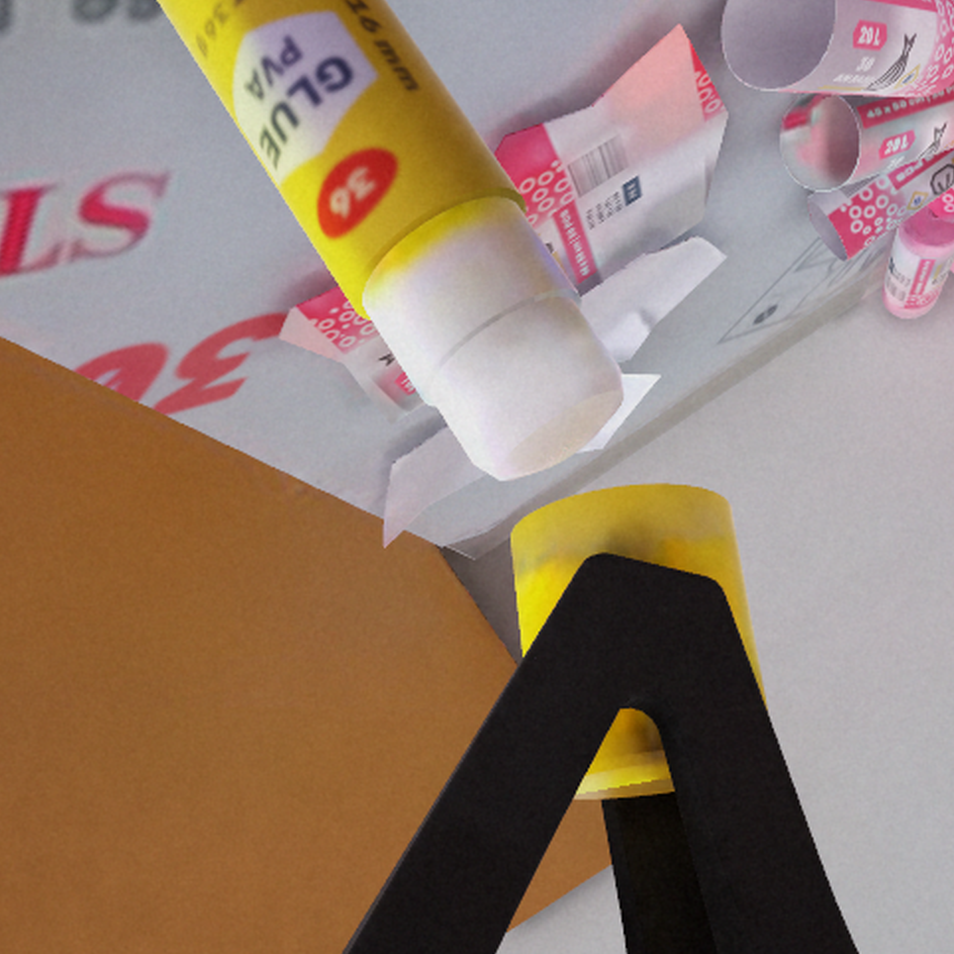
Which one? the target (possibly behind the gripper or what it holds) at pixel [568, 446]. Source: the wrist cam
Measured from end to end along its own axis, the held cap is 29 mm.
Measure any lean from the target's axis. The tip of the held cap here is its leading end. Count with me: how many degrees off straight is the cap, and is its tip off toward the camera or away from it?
12 degrees, away from the camera.
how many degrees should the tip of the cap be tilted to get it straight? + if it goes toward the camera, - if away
+12°
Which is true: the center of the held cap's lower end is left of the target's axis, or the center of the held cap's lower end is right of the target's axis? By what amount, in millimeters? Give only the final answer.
Left, 0.1 mm
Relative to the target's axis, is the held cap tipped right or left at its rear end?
Left
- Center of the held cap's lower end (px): x=620, y=526
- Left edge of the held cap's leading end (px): x=514, y=547
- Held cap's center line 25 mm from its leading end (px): x=651, y=742
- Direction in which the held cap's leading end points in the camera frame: [-0.11, -0.92, 0.37]
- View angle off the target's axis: 76°
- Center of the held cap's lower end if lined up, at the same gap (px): x=621, y=526
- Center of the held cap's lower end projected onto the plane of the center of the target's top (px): x=567, y=447
